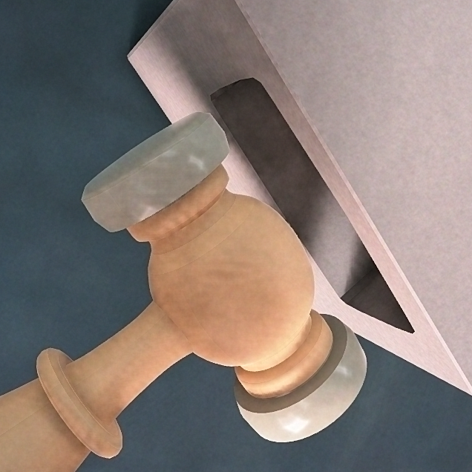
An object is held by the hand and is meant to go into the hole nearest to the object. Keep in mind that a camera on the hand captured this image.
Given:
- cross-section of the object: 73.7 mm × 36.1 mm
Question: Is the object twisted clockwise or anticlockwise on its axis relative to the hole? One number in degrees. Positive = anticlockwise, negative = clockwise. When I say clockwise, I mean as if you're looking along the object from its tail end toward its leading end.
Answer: -0.5
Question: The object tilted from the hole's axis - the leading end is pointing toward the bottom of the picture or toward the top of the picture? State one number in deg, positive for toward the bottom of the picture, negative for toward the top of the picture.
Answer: +0.5
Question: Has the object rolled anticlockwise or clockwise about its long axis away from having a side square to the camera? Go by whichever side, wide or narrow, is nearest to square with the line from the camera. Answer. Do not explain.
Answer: clockwise
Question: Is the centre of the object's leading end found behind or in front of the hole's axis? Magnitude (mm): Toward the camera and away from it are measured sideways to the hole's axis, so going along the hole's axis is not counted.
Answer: in front, 5 mm
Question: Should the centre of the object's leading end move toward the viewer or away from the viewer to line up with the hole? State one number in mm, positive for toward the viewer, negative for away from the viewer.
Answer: -5
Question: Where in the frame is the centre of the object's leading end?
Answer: [289, 230]
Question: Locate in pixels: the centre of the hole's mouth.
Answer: [307, 210]
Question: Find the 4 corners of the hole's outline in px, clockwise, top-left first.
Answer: [204, 94], [258, 72], [422, 340], [340, 302]
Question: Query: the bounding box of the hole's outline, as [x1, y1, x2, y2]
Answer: [204, 72, 422, 340]
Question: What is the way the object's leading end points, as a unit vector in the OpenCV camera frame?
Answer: [0.77, -0.58, 0.27]
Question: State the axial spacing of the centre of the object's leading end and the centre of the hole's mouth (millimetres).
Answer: 9 mm
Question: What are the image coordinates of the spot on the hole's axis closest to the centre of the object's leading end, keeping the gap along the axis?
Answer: [282, 230]
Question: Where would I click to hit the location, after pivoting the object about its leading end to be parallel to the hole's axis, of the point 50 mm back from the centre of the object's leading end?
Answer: [118, 372]
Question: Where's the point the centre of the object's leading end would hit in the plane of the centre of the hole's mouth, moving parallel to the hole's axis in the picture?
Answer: [315, 208]
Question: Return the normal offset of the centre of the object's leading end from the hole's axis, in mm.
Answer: 5 mm
